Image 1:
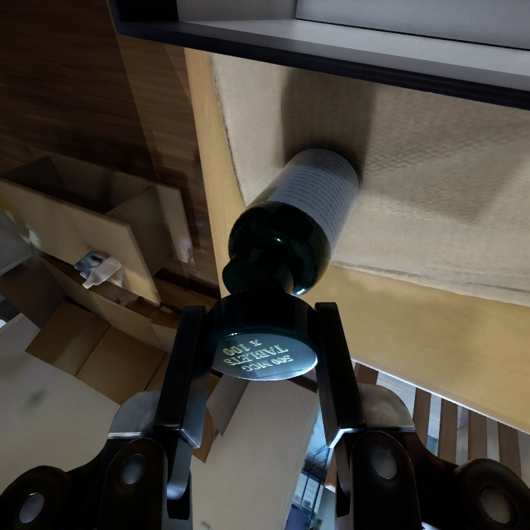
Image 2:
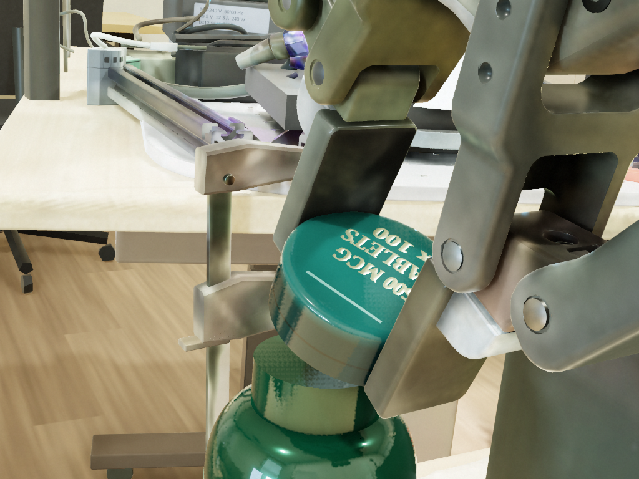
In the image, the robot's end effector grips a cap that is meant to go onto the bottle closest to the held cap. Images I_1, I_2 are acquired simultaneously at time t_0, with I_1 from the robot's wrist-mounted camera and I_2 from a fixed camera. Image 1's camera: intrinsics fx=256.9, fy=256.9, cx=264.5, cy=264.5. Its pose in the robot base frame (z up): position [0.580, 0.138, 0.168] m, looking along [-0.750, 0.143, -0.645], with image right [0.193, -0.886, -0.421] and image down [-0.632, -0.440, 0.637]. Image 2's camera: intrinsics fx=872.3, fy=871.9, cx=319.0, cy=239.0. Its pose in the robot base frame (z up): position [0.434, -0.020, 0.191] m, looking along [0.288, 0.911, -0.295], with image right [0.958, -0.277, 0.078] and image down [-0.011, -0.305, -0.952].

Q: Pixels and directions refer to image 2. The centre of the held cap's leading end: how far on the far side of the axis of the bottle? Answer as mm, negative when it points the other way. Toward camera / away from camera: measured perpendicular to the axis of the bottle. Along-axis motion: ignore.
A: -8.2
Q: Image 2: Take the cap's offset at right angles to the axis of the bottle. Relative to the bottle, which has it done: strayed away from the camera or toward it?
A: toward
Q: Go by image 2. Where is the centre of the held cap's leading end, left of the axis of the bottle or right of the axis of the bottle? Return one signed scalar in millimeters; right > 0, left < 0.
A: 7.7
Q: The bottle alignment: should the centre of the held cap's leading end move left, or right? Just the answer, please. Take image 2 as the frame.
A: Left
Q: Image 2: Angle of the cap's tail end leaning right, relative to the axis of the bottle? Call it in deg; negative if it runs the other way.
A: 10.7
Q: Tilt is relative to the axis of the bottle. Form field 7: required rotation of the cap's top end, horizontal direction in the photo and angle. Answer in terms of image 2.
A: Left, 10.7°
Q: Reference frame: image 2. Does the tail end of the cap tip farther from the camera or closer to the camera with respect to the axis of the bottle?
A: Closer
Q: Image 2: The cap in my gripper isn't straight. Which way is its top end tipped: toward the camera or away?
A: Toward the camera.
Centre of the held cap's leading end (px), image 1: (262, 322)
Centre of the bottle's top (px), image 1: (253, 289)
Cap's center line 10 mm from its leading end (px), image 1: (261, 348)
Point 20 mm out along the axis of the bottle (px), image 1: (228, 327)
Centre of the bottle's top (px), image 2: (320, 357)
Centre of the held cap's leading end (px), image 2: (359, 317)
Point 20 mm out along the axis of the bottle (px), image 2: (327, 275)
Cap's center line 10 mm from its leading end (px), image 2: (371, 283)
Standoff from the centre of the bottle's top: 14.1 mm
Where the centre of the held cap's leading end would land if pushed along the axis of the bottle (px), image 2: (353, 377)
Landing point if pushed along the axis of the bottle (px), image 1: (277, 294)
